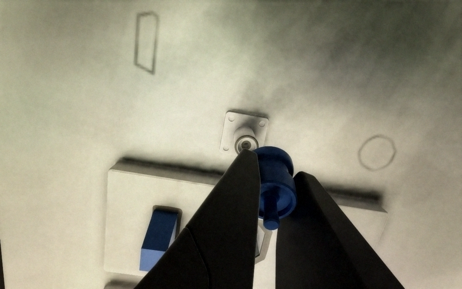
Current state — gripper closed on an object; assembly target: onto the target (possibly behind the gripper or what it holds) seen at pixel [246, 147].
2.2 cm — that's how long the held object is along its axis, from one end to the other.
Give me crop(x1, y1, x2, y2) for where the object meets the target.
crop(200, 110, 350, 260)
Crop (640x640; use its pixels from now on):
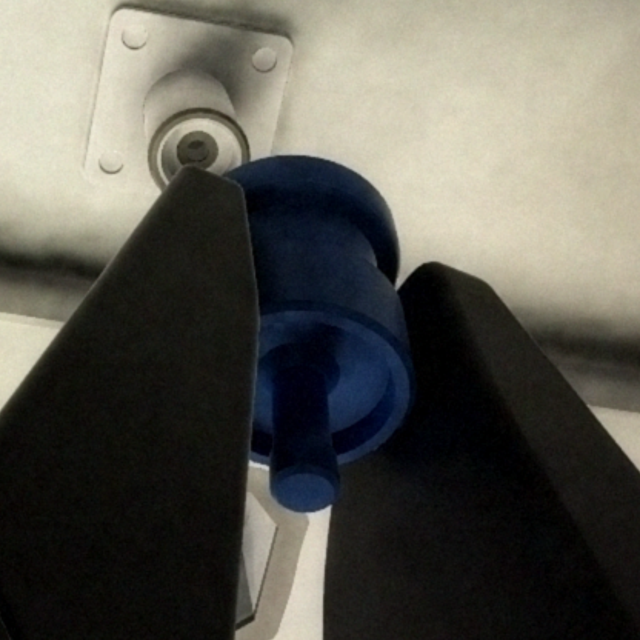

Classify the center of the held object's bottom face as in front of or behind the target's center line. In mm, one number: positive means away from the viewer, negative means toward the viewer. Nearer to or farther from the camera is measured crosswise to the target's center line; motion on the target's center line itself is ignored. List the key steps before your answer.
Leading end at (289, 239), target at (199, 159)
Gap along the axis ≈ 13.3 mm
Pushed straight on, it lands at (263, 178)
Its miss has a component of 39.3 px away from the viewer
Scale that way ≈ 11.59 px/mm
Offset = 39.3 / 11.59 = 3.4 mm
Final answer: 3.4

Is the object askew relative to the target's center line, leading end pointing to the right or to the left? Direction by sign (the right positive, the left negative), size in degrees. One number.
11

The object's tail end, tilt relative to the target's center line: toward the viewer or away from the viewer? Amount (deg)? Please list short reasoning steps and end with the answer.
If it were straight, the object would be seen about 24° from end-on
It's seen about 36° from end-on
Its tail end leans 36 - 24 = 12° away from the viewer, so its leading end points toward the viewer
Final answer: away, 12°
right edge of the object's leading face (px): (393, 216)
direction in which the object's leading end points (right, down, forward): [0.09, -0.52, 0.85]
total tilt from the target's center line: 16°
